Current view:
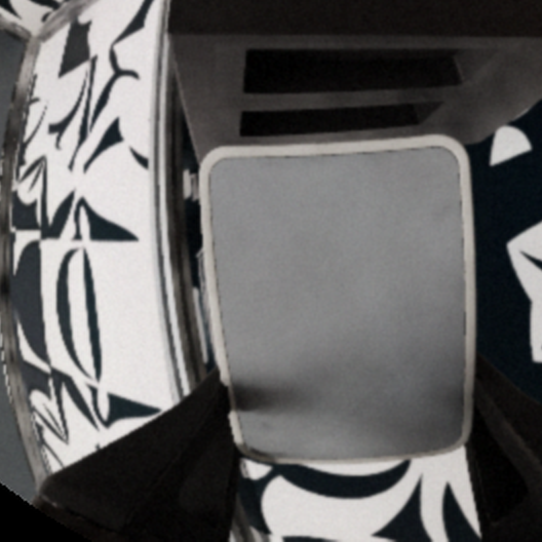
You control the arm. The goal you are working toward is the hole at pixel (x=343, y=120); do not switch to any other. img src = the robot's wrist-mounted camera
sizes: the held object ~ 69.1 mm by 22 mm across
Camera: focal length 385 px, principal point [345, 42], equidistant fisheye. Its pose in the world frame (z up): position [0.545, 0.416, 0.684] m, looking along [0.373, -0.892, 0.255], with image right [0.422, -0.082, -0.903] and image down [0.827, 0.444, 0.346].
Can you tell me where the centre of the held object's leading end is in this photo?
[332, 143]

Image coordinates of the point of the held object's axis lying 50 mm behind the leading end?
[343, 314]

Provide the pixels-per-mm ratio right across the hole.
2.9

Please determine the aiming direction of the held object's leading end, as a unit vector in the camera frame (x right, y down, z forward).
[-0.06, -0.96, 0.28]

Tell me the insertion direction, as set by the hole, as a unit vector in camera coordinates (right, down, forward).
[-0.17, -0.83, 0.52]

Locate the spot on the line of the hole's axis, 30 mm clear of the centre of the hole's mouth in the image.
[360, 206]

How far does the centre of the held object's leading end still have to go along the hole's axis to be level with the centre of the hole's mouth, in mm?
14.5 mm

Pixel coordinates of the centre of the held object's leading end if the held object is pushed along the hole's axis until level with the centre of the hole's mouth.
[324, 96]

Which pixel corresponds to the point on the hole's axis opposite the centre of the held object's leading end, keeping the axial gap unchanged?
[351, 160]

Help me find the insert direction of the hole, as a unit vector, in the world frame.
[-0.57, -0.82, 0.00]

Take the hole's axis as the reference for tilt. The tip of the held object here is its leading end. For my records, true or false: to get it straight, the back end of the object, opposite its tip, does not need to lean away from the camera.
True

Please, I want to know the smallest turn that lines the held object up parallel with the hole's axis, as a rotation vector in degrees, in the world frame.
[-10, 7, 12]

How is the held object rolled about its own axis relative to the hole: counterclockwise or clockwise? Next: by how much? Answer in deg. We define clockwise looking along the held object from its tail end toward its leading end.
counterclockwise, 18 degrees

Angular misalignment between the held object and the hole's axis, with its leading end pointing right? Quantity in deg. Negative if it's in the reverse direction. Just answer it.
7

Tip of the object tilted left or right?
Right

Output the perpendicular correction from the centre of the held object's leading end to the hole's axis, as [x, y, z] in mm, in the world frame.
[18.9, -13.0, 4.0]

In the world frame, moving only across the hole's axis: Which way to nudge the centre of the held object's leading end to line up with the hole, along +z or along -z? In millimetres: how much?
+z, 4.0 mm

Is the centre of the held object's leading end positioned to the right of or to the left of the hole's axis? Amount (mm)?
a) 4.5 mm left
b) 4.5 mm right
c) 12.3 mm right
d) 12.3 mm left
a

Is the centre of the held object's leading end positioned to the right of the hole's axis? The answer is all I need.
no

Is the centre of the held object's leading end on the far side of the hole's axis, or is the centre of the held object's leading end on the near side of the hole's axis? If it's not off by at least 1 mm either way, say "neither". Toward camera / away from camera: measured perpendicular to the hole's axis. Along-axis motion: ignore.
near side
